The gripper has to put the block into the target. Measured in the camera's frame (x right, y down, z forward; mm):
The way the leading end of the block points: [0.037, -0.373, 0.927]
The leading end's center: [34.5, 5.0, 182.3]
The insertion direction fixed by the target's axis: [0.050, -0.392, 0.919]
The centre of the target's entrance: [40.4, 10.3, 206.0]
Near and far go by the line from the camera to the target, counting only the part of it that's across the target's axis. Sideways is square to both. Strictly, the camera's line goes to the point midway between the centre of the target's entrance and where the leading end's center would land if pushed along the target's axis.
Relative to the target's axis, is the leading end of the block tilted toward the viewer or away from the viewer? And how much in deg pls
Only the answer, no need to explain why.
Away, 1°

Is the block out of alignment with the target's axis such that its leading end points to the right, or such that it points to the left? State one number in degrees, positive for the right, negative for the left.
-1

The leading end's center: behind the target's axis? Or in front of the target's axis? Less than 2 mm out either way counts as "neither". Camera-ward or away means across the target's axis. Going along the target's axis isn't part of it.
In front
